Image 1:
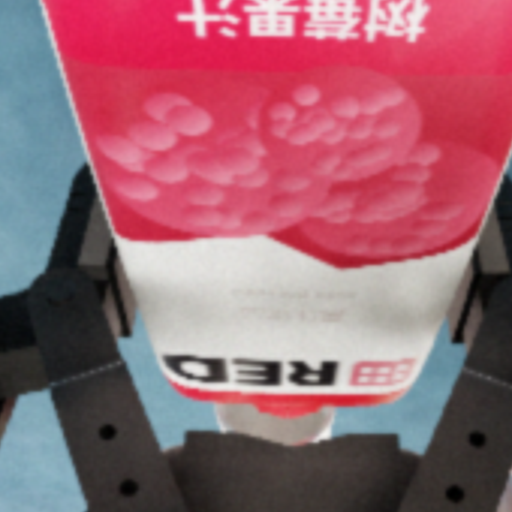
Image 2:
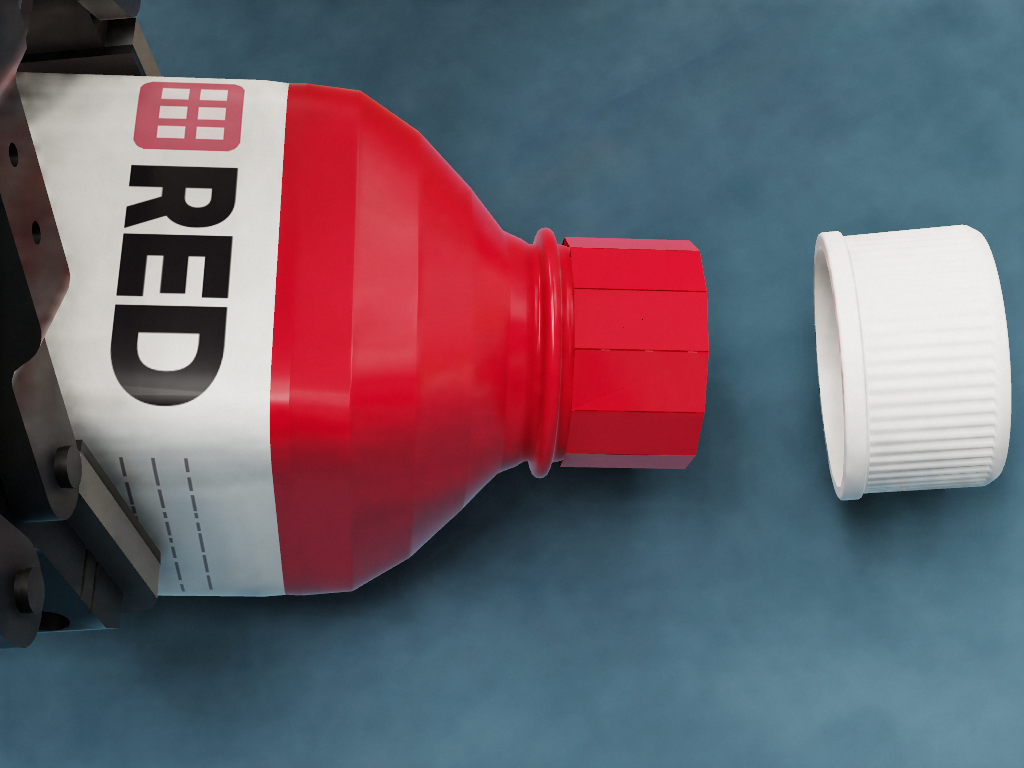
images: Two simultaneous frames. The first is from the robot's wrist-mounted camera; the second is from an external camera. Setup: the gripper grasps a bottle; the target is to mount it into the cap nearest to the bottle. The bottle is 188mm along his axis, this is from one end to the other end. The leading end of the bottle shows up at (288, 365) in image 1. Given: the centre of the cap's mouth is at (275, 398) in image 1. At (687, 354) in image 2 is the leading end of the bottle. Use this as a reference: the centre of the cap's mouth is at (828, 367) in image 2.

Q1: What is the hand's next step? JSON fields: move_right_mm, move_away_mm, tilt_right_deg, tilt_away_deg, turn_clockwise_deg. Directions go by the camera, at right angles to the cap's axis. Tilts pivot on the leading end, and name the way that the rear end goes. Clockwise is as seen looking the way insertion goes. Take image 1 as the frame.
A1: {"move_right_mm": -4.0, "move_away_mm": 0.0, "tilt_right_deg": 0, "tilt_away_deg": 11, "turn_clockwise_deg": 0}
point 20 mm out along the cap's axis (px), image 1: (275, 365)
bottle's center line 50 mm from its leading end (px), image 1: (291, 290)
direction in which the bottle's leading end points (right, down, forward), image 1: [0.01, 0.64, 0.77]
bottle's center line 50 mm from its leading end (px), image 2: (344, 347)
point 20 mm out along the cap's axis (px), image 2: (689, 378)
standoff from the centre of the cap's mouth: 20.0 mm
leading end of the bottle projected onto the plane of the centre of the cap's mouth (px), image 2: (825, 343)
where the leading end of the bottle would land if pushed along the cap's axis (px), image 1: (287, 398)
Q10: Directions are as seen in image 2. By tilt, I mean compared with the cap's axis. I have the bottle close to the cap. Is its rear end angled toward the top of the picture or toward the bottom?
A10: Top
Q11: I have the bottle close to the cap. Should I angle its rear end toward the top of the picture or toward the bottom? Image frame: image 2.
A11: Bottom
